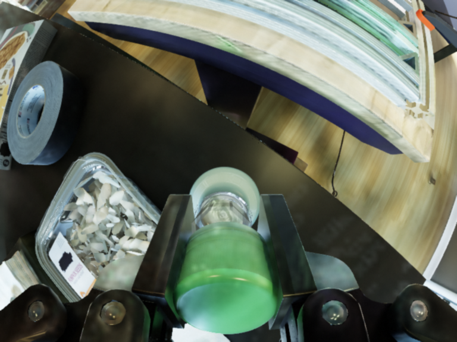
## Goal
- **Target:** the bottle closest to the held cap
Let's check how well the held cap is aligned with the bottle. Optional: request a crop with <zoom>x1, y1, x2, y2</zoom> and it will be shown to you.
<zoom>180, 190, 330, 340</zoom>
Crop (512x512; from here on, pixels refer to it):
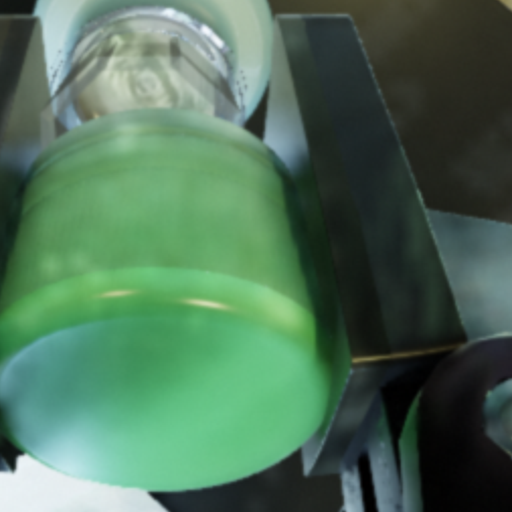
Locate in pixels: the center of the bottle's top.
[140, 153]
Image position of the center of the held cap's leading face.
[158, 229]
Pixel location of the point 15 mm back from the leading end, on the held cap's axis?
[157, 355]
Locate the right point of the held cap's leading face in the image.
[301, 231]
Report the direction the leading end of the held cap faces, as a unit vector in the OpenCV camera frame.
[0.00, -0.25, 0.97]
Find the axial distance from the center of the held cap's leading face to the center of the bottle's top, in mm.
7.2
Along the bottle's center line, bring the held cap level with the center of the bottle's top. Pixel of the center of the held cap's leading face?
[159, 199]
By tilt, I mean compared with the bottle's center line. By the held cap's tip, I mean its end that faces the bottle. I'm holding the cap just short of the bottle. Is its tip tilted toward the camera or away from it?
Toward the camera.
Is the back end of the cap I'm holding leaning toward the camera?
No.
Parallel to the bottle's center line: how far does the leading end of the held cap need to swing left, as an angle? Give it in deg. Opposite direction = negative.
-0.7
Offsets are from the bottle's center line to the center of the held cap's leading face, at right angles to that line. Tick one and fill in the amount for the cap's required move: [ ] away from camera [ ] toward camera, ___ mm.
Toward camera, 4.8 mm
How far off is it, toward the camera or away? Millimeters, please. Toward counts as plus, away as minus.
-4.8 mm
